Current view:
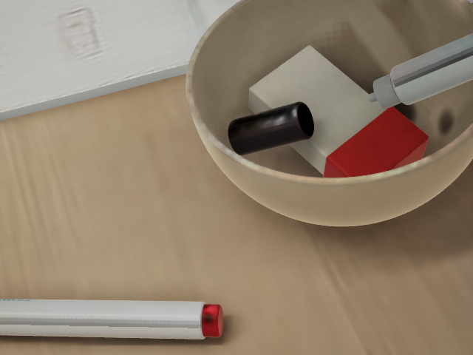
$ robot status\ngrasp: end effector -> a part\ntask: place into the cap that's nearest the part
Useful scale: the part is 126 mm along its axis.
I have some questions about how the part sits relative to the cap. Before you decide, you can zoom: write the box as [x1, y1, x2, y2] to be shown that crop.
[233, 0, 473, 240]
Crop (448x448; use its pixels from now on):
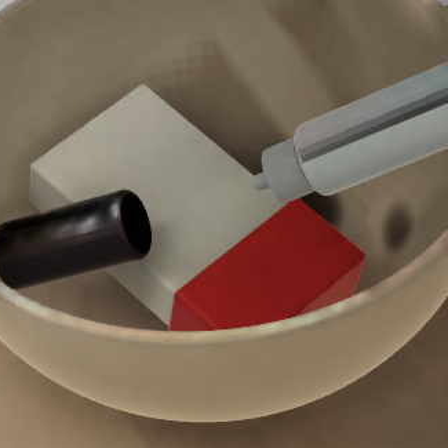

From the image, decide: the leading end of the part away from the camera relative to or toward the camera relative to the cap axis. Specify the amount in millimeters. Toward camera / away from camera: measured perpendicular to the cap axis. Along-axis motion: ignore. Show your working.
Leading end at (253, 185), cap at (136, 223)
Gap along the axis ≈ 24.8 mm
Pushed straight in, it lands at (143, 214)
Its miss has a component of 9.0 px away from the camera
Scale that way ≈ 2.01 px/mm
Offset = 9.0 / 2.01 = 4.5 mm
So: 4.5 mm away

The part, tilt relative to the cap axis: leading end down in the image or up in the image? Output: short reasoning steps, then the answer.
Leading end at (253, 185)
30 mm back along its center line: (389, 128)
If it were straight, that would be at (397, 146)
The difference has a component of 19.3 px up in the image
At about 5.25 px/mm, that's 19.3 / 5.25 = 3.7 mm
Its back end leans asin(3.7 / 30) = 7° that way, so its leading end points down in the image
So: Down

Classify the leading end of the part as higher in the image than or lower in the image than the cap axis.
Higher

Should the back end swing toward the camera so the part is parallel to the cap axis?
No

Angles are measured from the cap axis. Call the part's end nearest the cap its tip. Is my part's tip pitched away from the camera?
Yes.
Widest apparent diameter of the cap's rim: 62 px
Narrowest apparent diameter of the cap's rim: 26 px
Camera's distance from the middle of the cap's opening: 35.9 cm
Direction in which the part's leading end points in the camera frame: [-0.79, 0.32, 0.52]
